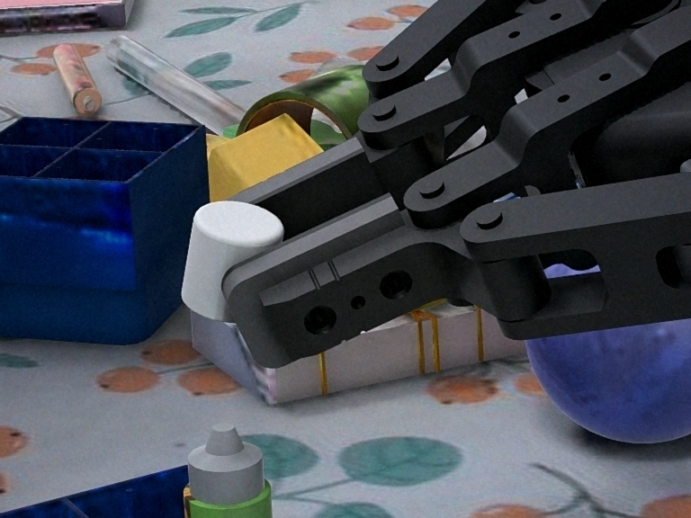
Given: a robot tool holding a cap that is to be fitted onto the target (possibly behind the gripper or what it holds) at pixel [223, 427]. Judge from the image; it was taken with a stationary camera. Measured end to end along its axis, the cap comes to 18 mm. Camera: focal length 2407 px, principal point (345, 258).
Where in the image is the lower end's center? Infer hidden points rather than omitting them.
(225, 301)

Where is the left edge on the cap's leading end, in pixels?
(181, 296)

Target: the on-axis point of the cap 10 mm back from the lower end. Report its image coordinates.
(233, 257)

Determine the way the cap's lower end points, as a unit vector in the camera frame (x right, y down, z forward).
[-0.17, 0.88, 0.45]

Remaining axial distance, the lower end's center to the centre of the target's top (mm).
26 mm

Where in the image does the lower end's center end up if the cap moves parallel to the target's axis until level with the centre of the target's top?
(232, 421)

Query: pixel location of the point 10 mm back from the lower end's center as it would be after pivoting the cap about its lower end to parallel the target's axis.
(222, 254)

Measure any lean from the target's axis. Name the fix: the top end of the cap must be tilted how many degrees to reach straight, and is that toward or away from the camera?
8 degrees away from the camera

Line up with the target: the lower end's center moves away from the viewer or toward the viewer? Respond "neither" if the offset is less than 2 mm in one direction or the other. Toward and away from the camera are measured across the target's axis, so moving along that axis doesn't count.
Toward

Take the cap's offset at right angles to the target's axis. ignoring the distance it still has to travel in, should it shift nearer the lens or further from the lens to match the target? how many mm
nearer the lens, 3 mm

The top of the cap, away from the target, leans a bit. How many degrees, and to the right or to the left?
12° to the right

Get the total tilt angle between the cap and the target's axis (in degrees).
14
